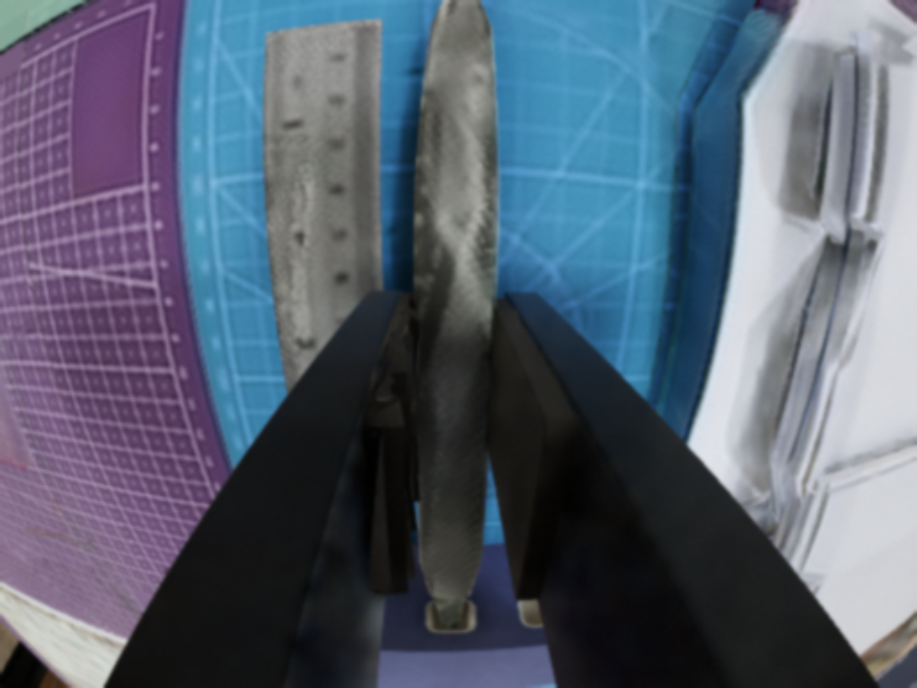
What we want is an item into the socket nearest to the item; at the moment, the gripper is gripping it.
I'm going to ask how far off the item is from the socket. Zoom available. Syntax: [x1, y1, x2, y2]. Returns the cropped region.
[370, 500, 550, 680]
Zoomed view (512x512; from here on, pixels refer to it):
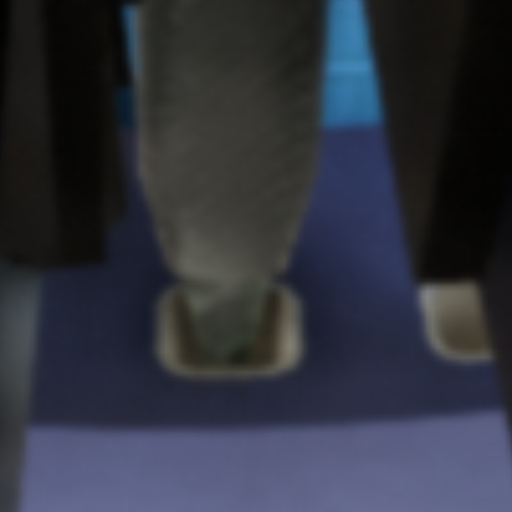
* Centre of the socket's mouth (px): [229, 327]
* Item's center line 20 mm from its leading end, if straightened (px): [225, 248]
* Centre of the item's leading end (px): [225, 363]
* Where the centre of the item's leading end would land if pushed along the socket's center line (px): [225, 365]
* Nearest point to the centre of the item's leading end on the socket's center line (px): [229, 325]
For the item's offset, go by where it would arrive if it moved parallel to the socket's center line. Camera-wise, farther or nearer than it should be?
Nearer
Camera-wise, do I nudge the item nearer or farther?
farther
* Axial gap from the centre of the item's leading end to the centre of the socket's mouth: 0.4 mm
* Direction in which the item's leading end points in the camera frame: [-0.02, 0.97, 0.25]
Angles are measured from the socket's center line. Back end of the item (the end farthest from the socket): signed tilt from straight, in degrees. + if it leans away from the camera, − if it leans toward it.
7°
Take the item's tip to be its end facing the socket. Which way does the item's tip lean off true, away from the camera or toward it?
Toward
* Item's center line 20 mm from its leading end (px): [226, 226]
